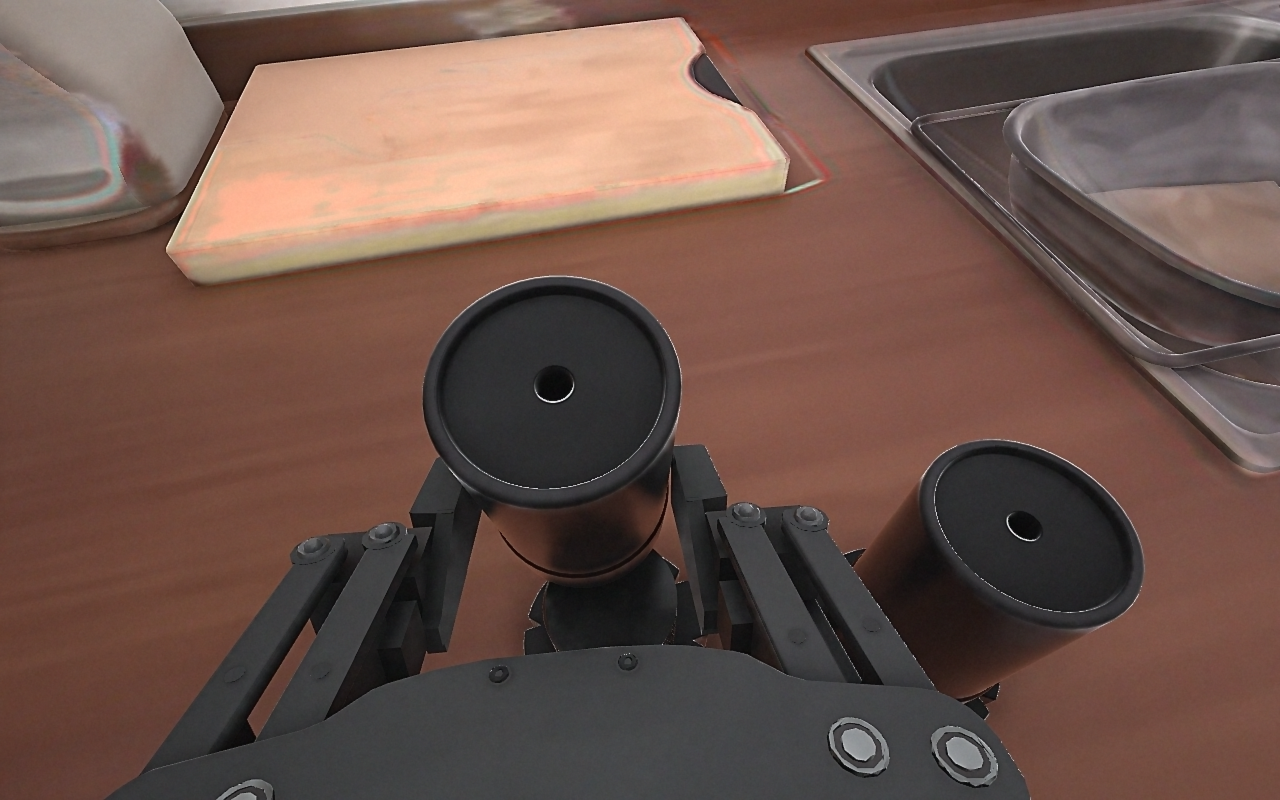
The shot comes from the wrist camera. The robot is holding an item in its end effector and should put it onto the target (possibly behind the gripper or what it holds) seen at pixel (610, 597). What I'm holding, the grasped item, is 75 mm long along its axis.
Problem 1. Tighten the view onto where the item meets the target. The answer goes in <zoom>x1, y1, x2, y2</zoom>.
<zoom>340, 120, 950, 730</zoom>
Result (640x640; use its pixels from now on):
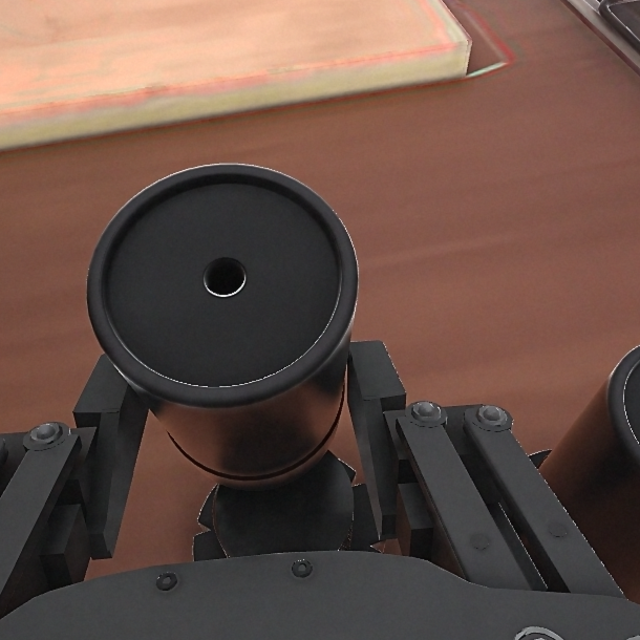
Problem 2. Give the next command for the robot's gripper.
Tilt the item's top 13 degrees away from the camera, pivoting on its lower end. Shift the item 1.8 mm right and 22.8 mm toward the camera. Then guide it straight on.
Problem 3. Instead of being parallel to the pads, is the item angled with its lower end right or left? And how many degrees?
right, 3 degrees
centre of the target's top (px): (283,501)
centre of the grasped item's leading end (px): (257,404)
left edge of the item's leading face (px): (173,423)
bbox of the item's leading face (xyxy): [173, 327, 339, 491]
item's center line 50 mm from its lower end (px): (238,333)
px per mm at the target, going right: 4.0
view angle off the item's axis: 15 degrees
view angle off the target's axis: 20 degrees
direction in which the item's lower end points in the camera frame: [-0.02, 0.43, 0.90]
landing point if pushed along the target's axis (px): (260,421)
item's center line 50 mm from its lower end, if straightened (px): (231,281)
